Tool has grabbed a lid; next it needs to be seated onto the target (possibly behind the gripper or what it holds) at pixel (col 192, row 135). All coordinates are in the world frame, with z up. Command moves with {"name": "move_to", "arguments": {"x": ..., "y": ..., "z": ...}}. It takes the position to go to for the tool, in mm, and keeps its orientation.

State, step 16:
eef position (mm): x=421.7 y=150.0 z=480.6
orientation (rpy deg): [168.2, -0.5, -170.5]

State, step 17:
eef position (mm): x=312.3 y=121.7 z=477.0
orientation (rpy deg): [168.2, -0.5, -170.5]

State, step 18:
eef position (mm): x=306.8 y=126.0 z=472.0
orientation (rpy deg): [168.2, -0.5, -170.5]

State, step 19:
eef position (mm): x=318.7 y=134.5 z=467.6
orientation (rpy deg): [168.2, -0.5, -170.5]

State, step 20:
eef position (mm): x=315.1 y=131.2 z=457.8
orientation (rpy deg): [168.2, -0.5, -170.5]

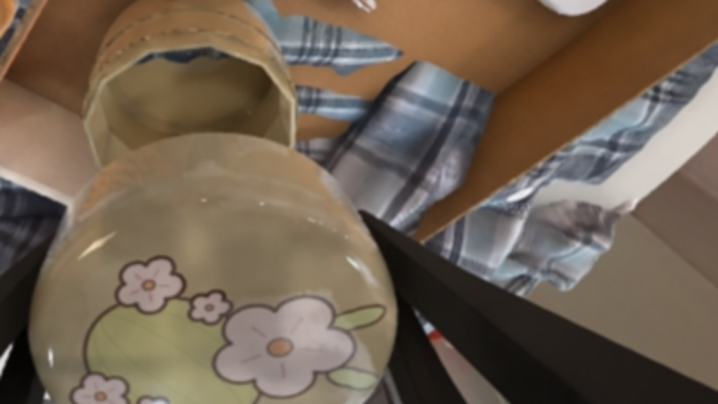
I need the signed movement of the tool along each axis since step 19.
x=-3.6 y=-3.3 z=-9.8
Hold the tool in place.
{"name": "move_to", "arguments": {"x": 315.1, "y": 131.2, "z": 457.8}}
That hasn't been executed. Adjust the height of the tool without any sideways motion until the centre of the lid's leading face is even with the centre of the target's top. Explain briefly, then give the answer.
Now at x=315.1 y=131.2 z=457.8
Move by x=0.0 y=0.0 z=-41.0
x: 315.1 + 0.0 = 315.1
y: 131.2 + 0.0 = 131.2
z: 457.8 - 41.0 = 416.8
Final answer: {"name": "move_to", "arguments": {"x": 315.1, "y": 131.2, "z": 416.8}}
